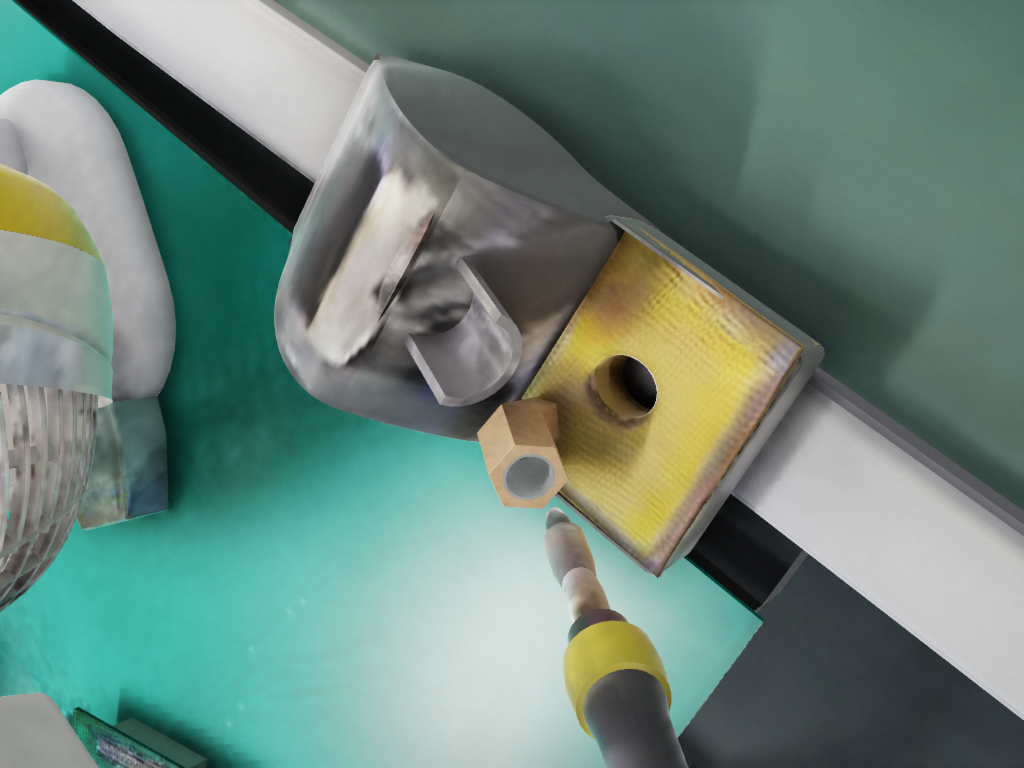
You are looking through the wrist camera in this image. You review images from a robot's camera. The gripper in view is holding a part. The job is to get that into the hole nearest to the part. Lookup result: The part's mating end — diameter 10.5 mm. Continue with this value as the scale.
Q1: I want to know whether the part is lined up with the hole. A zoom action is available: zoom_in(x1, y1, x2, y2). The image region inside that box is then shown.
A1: zoom_in(400, 430, 640, 670)
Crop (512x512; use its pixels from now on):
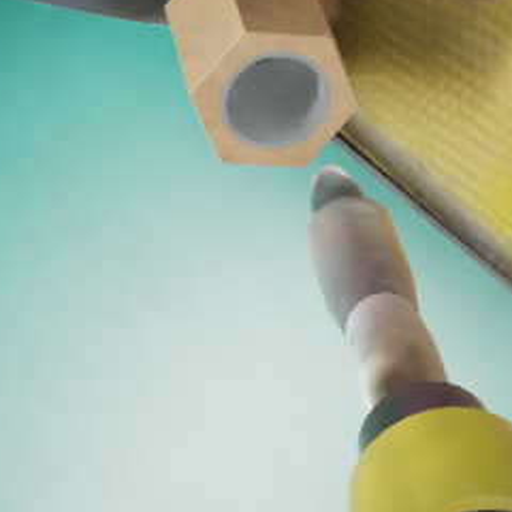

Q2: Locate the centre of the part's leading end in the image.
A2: (326,173)

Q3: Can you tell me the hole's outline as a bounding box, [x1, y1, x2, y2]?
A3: [225, 56, 324, 144]

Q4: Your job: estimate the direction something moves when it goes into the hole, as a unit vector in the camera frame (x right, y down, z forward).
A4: [-0.15, -0.43, 0.89]

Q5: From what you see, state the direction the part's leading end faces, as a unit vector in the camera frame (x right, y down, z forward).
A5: [-0.13, -0.35, 0.93]

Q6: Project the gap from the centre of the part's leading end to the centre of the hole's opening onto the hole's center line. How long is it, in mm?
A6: 20 mm

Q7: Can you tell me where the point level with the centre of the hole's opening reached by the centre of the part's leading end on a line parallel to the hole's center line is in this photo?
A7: (298,93)

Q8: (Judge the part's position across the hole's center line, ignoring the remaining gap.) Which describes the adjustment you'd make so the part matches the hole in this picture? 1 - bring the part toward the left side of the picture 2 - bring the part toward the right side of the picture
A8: 1

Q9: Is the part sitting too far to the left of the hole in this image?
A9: No

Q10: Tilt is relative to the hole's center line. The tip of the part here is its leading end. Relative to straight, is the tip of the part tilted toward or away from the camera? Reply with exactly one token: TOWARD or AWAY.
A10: AWAY

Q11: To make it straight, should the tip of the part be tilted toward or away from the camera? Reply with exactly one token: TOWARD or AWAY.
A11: TOWARD
